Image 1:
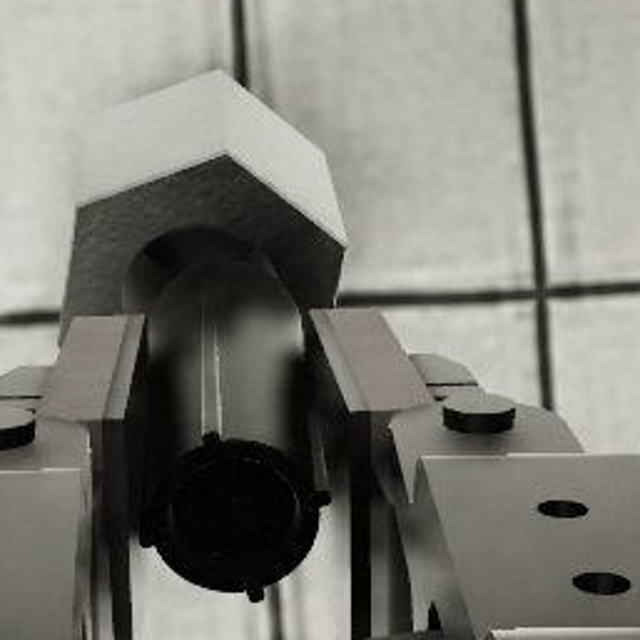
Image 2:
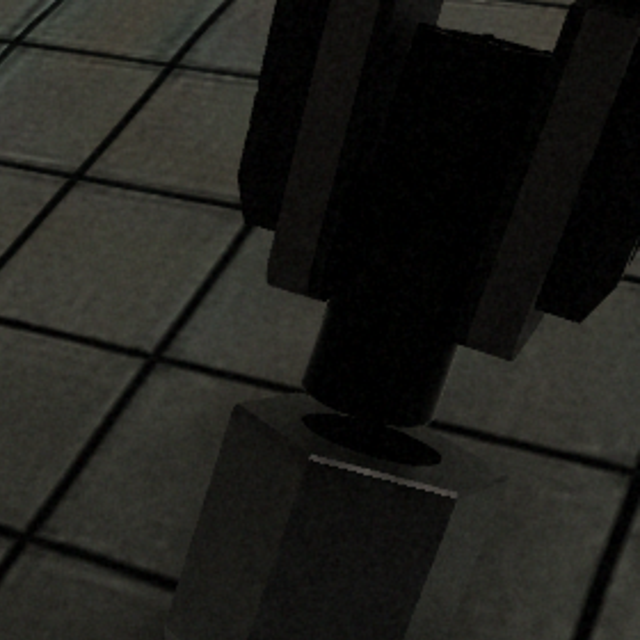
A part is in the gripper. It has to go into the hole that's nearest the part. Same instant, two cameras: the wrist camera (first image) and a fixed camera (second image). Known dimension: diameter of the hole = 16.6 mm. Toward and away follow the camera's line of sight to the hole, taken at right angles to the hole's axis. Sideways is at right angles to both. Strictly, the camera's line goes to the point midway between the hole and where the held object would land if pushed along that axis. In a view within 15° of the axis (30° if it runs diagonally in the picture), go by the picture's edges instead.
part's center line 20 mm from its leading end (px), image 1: (228, 409)
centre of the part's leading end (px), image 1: (225, 332)
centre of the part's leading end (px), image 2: (366, 400)
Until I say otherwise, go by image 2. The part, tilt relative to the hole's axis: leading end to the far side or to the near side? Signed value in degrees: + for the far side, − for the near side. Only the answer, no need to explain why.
5
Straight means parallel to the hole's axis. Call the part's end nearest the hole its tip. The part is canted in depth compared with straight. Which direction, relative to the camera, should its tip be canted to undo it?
Toward the camera
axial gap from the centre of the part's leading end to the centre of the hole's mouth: 4 mm
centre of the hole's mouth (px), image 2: (371, 438)
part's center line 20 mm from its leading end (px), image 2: (422, 237)
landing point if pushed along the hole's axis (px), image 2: (356, 428)
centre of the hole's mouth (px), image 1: (200, 298)
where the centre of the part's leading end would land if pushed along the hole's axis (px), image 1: (224, 317)
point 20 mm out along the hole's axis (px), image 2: (430, 273)
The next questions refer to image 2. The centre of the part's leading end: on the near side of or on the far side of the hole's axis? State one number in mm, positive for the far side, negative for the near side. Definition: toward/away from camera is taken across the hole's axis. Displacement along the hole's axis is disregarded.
3
